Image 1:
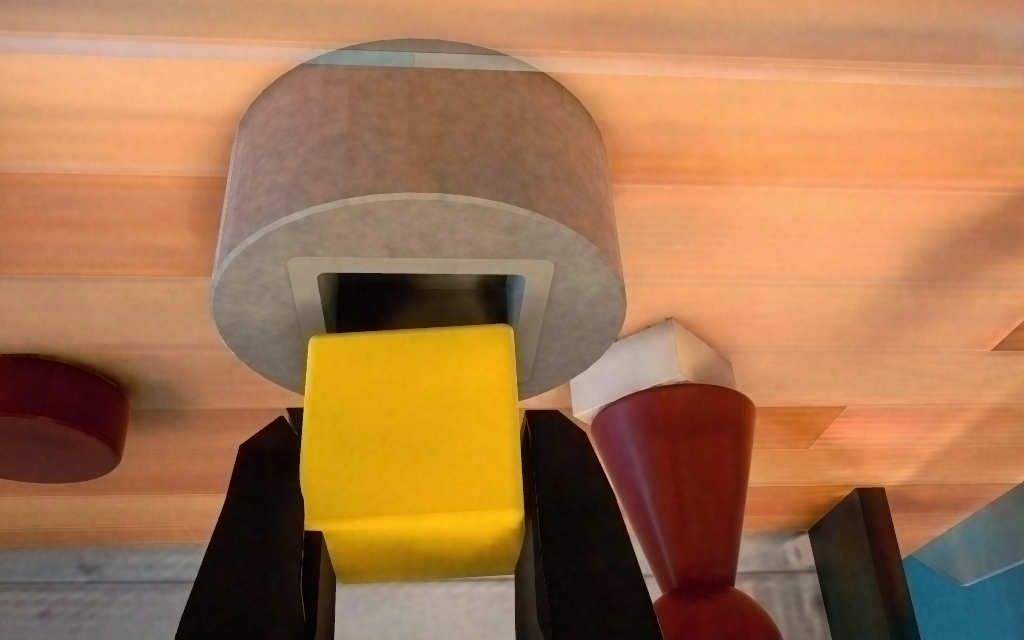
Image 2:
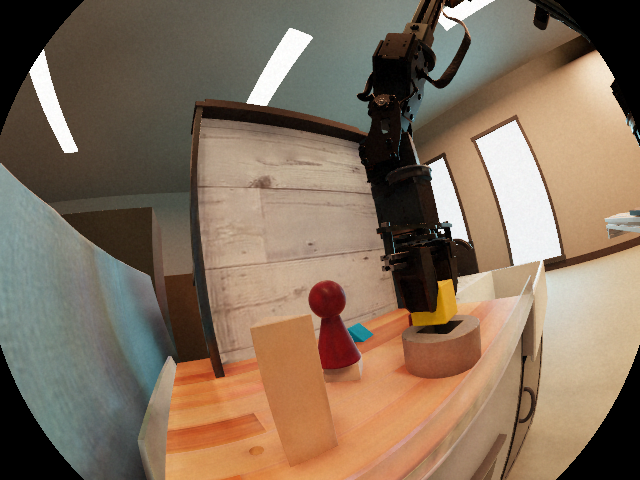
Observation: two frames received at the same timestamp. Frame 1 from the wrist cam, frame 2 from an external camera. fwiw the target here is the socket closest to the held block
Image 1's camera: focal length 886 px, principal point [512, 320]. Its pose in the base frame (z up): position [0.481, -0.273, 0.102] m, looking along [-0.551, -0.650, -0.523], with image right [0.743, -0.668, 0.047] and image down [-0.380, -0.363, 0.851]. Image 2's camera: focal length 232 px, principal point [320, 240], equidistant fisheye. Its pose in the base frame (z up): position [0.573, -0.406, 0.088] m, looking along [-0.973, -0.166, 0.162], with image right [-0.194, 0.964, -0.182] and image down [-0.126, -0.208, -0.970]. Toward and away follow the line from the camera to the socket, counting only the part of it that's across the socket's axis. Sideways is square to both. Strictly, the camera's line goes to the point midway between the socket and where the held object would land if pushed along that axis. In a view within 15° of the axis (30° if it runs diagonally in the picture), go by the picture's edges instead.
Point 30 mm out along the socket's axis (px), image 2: [435, 290]
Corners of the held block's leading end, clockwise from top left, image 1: [306, 331], [513, 319], [518, 405], [346, 415]
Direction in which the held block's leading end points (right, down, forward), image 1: [-0.05, -0.86, 0.50]
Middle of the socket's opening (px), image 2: [440, 326]
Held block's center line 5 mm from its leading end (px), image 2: [435, 313]
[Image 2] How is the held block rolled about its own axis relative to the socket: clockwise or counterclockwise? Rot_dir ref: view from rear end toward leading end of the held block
Counterclockwise
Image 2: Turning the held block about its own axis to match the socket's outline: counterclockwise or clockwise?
Clockwise
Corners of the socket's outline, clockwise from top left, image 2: [415, 333], [433, 321], [464, 320], [448, 333]
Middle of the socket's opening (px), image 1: [422, 327]
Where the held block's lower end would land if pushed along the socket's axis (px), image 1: [422, 337]
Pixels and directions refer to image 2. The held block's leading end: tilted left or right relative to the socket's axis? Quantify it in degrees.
Right, 1 degree
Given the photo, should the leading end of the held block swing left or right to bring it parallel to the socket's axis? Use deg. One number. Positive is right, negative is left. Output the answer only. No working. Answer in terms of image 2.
-1
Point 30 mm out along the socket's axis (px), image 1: [421, 510]
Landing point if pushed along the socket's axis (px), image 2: [437, 326]
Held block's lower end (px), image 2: [436, 319]
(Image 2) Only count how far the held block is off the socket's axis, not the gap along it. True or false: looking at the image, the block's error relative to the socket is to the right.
False
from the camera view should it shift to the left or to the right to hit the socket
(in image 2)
to the right
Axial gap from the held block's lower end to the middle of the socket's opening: 6.3 mm
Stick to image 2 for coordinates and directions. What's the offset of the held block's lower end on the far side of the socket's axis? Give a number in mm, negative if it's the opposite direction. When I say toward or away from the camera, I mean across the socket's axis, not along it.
1.6
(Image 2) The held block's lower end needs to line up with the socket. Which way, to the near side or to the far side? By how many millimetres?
Near side, 1.6 mm
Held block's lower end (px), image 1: [422, 371]
